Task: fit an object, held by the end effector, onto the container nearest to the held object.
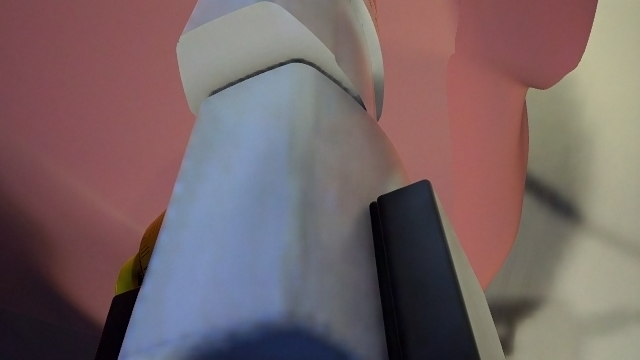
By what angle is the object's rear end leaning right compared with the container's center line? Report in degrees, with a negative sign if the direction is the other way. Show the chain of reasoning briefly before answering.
Leading end at (315, 196)
20 mm back along its center line: (315, 291)
If it were straight, that would be at (309, 296)
The difference has a component of 5.7 px right
At about 7.55 px/mm, that's 5.7 / 7.55 = 0.8 mm
Its rear end leans asin(0.8 / 20) = 2° that way, so its leading end points left
So: +2
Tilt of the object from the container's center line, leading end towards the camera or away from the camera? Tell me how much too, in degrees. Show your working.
If it were straight, the object would be seen about 42° from end-on
It's seen about 39° from end-on
Its rear end leans 42 - 39 = 3° towards the camera, so its leading end points away from the camera
So: 3° away
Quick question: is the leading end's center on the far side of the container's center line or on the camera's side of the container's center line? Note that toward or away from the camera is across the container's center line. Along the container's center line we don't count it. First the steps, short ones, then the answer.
Leading end at (315, 196), container at (286, 130)
Gap along the axis ≈ 4.4 mm
Pushed straight on, it lands at (316, 178)
Its miss has a component of 44.8 px away from the camera
Scale that way ≈ 4.96 px/mm
Offset = 44.8 / 4.96 = 9.0 mm
So: far side
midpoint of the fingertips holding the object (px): (302, 289)
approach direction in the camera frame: [0.04, -0.65, 0.76]
